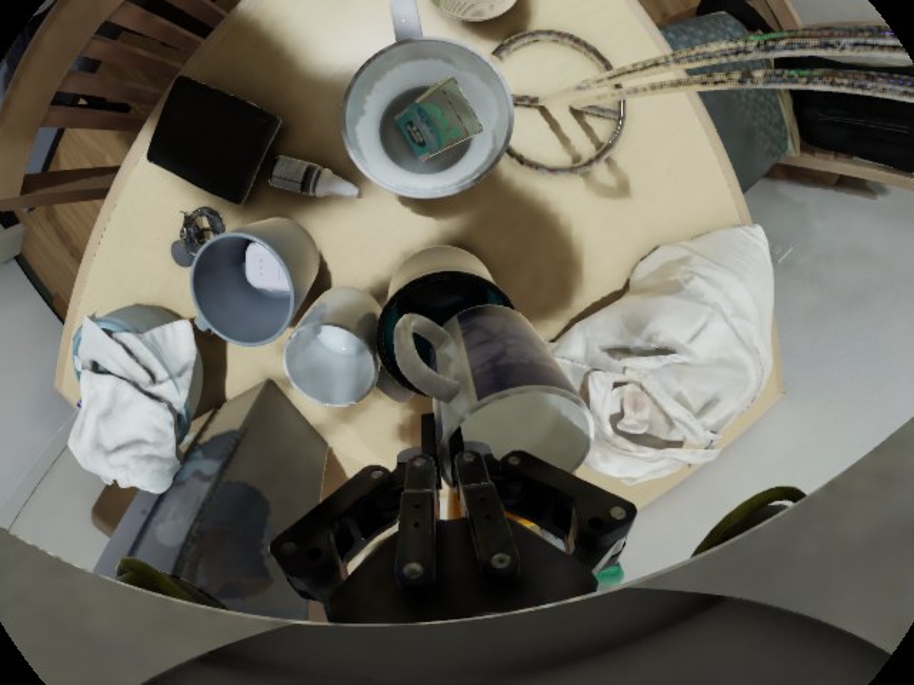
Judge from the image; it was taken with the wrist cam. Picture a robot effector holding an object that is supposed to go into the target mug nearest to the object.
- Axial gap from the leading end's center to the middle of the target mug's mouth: 16.7 mm
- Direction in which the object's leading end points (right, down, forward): [-0.11, -0.47, 0.88]
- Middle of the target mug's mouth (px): (449, 342)
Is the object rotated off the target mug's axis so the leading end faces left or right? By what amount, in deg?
Left, 1.3 degrees
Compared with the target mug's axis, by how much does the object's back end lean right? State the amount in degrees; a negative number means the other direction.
1.3
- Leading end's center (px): (485, 356)
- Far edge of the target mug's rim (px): (462, 394)
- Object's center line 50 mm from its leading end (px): (500, 400)
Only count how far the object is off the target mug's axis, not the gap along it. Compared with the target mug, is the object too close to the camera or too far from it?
Too far
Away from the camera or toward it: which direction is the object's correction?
Toward the camera.
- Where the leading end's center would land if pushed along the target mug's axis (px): (481, 344)
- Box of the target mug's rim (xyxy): [381, 279, 514, 395]
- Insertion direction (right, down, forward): [-0.09, -0.48, 0.87]
